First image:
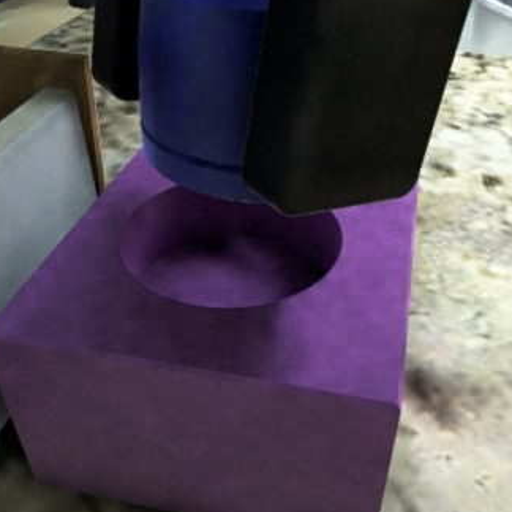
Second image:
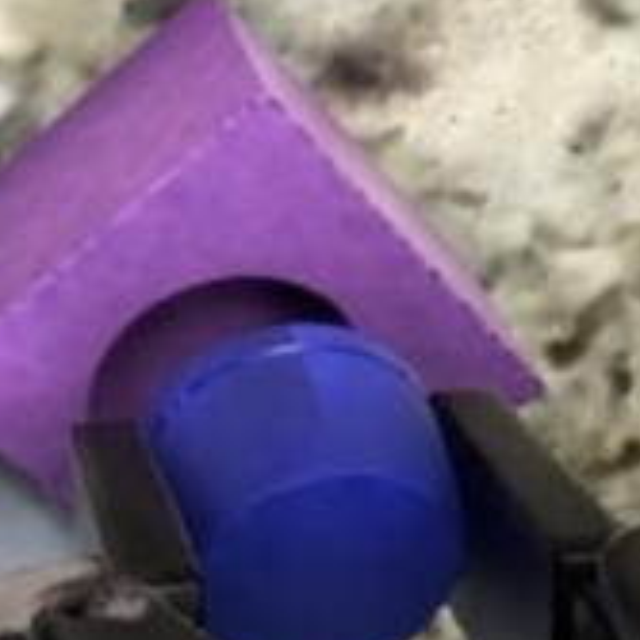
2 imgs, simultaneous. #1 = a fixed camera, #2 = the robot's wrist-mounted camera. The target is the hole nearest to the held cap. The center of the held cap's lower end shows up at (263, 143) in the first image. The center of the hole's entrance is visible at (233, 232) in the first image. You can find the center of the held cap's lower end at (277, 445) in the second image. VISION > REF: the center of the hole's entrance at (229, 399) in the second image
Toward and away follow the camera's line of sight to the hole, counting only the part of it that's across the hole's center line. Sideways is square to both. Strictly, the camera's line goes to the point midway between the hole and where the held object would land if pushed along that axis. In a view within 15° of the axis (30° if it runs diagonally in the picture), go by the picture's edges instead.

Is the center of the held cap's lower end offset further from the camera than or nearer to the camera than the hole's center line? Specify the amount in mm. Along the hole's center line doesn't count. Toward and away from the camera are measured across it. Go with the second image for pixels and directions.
3.1 mm nearer
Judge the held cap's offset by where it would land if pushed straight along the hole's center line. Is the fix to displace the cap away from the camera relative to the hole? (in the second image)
Yes
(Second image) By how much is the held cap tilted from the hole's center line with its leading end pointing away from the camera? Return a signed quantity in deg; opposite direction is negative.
0
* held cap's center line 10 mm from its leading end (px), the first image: (262, 73)
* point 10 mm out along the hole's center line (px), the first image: (230, 174)
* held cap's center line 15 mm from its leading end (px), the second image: (312, 536)
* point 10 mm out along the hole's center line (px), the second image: (246, 450)
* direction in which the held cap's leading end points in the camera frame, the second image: [-0.08, -0.53, 0.84]
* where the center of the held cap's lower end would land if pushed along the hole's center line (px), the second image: (249, 368)
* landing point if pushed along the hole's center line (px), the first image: (263, 230)
